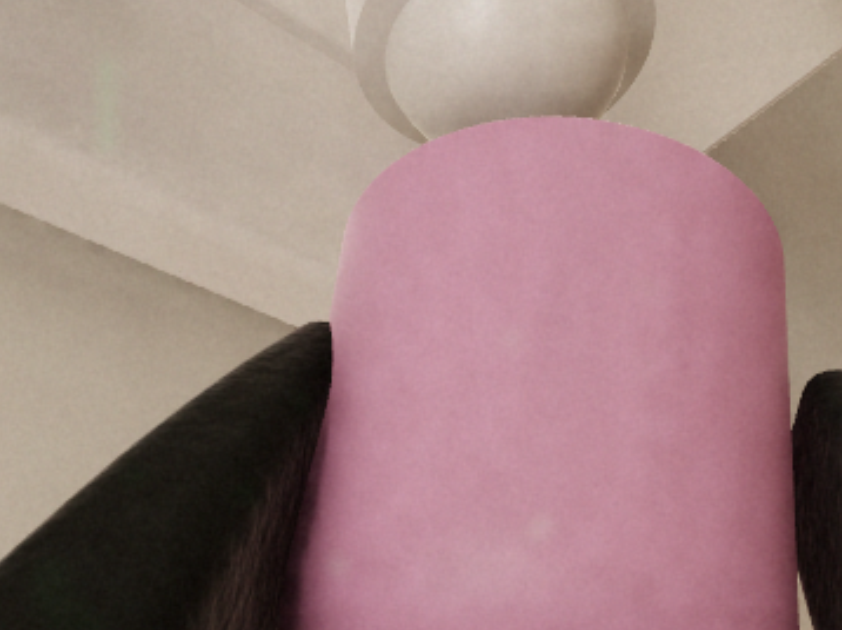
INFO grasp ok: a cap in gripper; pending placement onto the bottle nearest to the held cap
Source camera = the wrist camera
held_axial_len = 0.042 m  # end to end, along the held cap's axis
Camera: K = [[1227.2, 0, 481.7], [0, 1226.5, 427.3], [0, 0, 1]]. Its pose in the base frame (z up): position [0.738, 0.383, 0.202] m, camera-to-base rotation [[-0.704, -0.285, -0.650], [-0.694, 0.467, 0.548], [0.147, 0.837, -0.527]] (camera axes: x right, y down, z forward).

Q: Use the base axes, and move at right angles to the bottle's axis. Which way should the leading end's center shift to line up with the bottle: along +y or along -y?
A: +y
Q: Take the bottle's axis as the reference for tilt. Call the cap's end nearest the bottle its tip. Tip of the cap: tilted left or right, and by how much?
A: Right by 13°
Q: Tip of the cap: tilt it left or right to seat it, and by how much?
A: Left by 13°
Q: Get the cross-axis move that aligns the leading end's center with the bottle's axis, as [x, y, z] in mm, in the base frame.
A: [-2.2, 1.5, 0.0]
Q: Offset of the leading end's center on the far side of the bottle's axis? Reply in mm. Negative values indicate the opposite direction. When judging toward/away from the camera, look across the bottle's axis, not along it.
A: -3
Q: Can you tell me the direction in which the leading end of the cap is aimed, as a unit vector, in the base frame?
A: [-0.16, -0.17, -0.97]
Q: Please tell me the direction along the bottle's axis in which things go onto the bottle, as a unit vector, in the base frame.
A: [0.00, 0.00, -1.00]
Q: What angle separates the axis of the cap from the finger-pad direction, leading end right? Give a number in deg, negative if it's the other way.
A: 0
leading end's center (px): (559, 275)
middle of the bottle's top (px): (524, 126)
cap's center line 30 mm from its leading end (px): (537, 604)
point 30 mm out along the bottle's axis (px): (585, 385)
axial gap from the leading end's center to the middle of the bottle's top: 20 mm
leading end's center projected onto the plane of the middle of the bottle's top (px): (520, 106)
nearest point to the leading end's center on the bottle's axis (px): (564, 294)
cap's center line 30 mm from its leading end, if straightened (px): (635, 600)
